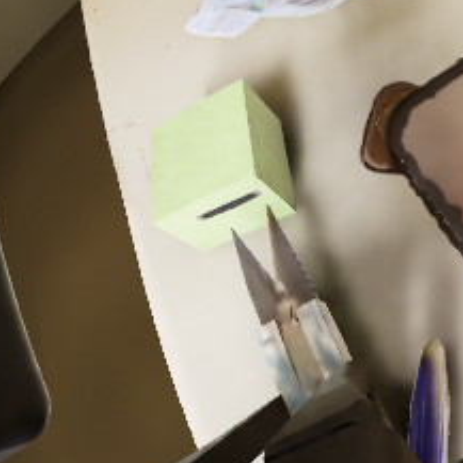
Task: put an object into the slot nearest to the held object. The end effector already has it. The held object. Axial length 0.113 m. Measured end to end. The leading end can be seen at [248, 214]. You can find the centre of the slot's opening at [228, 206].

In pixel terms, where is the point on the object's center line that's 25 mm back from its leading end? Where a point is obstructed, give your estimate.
[273, 274]

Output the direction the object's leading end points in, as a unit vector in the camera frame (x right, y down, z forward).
[-0.39, -0.86, 0.32]

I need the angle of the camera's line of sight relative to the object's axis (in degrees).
61

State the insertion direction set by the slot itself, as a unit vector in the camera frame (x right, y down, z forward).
[-0.18, -0.90, 0.39]

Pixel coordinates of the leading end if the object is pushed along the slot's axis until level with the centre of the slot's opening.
[246, 198]

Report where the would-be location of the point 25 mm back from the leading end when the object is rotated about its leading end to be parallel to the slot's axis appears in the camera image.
[257, 277]

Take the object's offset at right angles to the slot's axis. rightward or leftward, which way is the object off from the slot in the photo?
rightward

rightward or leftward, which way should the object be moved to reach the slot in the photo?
leftward

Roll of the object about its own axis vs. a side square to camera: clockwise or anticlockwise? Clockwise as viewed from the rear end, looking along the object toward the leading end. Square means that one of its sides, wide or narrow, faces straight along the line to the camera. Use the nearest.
Anticlockwise

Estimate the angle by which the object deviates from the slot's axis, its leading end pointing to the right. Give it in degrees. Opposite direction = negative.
-13

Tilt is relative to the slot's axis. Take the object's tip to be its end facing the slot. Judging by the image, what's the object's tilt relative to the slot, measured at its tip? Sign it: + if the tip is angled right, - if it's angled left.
-13°

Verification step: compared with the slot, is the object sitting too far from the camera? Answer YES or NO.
NO
